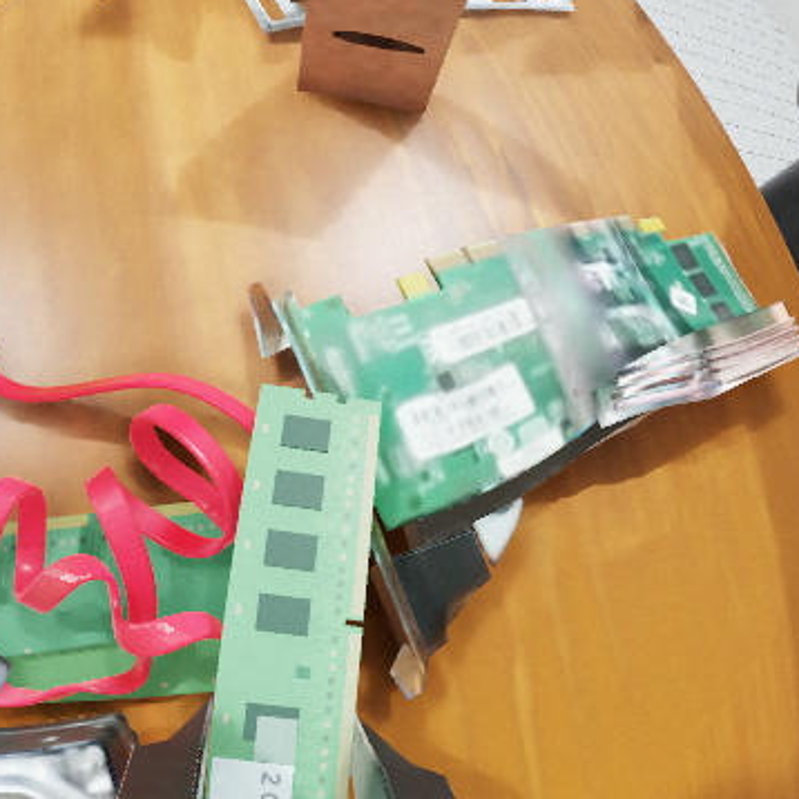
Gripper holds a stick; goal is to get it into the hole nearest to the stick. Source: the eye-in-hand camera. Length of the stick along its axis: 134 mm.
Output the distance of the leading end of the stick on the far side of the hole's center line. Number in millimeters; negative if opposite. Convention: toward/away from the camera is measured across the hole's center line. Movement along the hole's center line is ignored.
0
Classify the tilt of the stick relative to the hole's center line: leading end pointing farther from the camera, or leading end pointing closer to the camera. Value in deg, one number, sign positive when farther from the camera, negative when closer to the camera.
11.6
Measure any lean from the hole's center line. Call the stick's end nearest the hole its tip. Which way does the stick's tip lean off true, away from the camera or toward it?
Away
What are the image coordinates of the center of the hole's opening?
(379, 42)
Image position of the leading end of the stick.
(321, 393)
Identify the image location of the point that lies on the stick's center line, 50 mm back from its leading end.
(294, 593)
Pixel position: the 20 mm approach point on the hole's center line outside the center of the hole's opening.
(372, 75)
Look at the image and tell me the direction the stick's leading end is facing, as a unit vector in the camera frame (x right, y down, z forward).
[0.10, -0.93, 0.34]
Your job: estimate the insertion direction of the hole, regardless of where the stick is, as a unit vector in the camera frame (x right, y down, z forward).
[0.12, -0.98, 0.15]
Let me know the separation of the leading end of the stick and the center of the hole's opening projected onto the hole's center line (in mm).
136 mm
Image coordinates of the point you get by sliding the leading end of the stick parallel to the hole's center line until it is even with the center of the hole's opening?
(381, 42)
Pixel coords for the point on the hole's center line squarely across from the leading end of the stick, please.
(318, 392)
